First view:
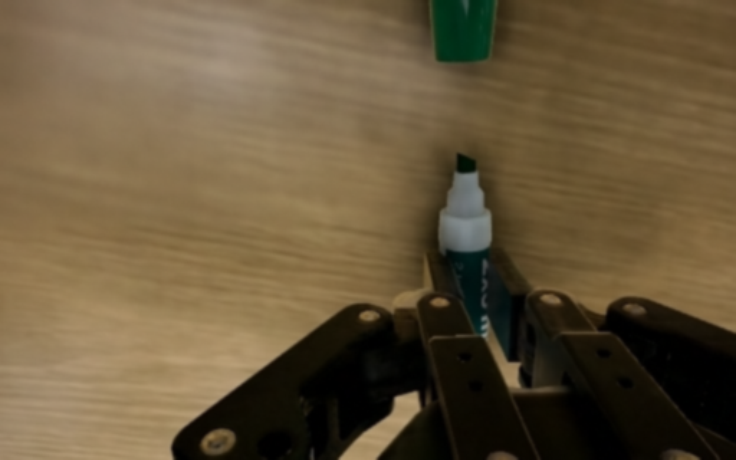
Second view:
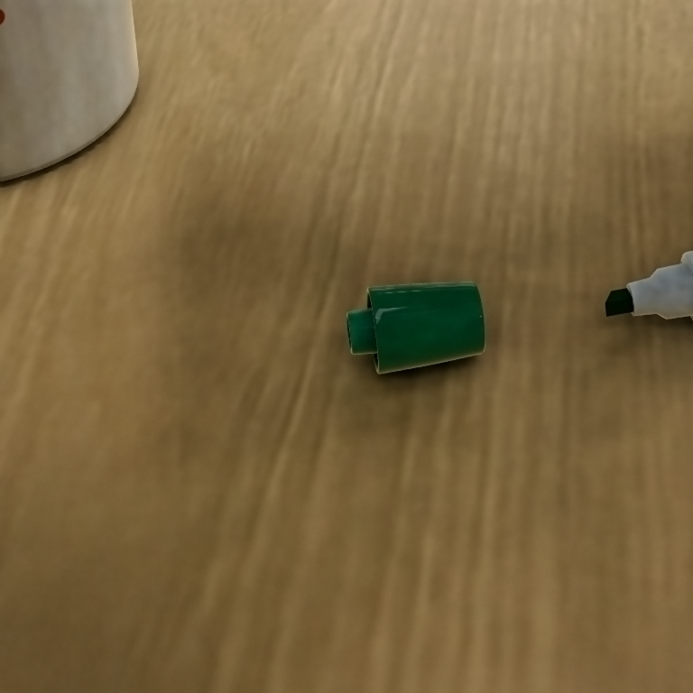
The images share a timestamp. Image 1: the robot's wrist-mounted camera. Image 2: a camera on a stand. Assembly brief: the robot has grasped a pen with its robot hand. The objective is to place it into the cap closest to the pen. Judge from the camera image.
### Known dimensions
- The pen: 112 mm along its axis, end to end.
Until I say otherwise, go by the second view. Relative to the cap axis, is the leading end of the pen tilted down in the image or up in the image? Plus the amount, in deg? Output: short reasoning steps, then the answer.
Leading end at (604, 306)
10 mm back along its center line: (649, 298)
If it were straight, that would be at (649, 301)
The difference has a component of 2.6 px up in the image
At about 4.59 px/mm, that's 2.6 / 4.59 = 0.6 mm
Its back end leans asin(0.6 / 10) = 3° that way, so its leading end points down in the image
Final answer: 3° down

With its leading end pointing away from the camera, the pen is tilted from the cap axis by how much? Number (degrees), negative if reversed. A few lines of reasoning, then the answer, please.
Leading end at (604, 306)
10 mm back along its center line: (649, 298)
If it were straight, that would be at (649, 301)
The difference has a component of 0.9 px towards the camera
At about 1.18 px/mm, that's 0.9 / 1.18 = 0.8 mm
Its back end leans asin(0.8 / 10) = 5° that way, so its leading end points away from the camera
Final answer: 5

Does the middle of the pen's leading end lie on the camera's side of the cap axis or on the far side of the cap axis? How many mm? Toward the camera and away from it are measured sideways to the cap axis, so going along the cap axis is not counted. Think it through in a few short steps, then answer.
The second view: leading end at (604, 306), cap at (478, 317)
The first view: leading end at (463, 152), cap at (462, 59)
Let g be the gap along the axis, d the offset away from the second view's camera, and s the offset downward in the second view
s ≈ 1.0 mm
In the second view it looks 27.3 mm out along the axis: 0.99 g - 0.14 d = 27.3
In the first view it looks 0.7 mm across the axis (right is positive): 0.62 d - 0.78 s = 0.7
Solving: g = 27.9 mm, d = 2.4 mm
Final answer: 2.4 mm to the far side

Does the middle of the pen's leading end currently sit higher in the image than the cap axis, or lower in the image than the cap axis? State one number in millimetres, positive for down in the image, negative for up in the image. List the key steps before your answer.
Leading end at (604, 306), cap at (478, 317)
Gap along the axis ≈ 27.9 mm
Pushed straight in, it lands at (477, 322)
Its miss has a component of 4.7 px down in the image
Scale that way ≈ 4.63 px/mm
Offset = 4.7 / 4.63 = 1.0 mm
Final answer: 1.0
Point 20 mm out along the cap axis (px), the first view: (461, 129)
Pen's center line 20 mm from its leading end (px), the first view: (462, 214)
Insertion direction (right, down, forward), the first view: [-0.07, -0.91, -0.42]
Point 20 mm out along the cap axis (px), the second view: (570, 306)
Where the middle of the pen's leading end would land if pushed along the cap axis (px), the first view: (464, 58)
